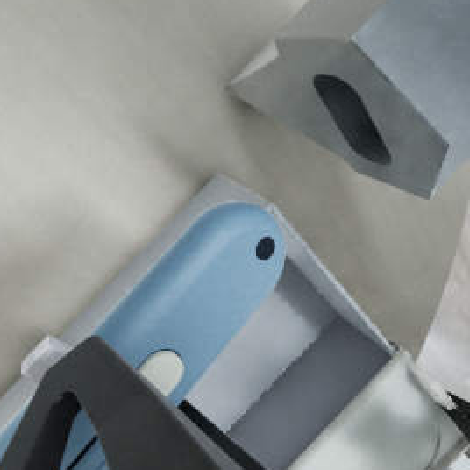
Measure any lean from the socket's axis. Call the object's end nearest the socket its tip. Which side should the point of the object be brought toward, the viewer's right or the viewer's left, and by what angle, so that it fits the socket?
The viewer's right, 2°
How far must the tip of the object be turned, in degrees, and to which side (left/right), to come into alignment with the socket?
2 degrees, right
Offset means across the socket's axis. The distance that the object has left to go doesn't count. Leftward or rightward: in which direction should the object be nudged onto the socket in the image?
Leftward
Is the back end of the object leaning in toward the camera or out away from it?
toward
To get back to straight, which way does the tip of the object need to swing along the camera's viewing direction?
Toward the camera
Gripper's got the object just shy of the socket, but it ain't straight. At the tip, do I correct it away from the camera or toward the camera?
Toward
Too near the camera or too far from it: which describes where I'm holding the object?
Too near the camera.
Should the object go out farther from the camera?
Yes
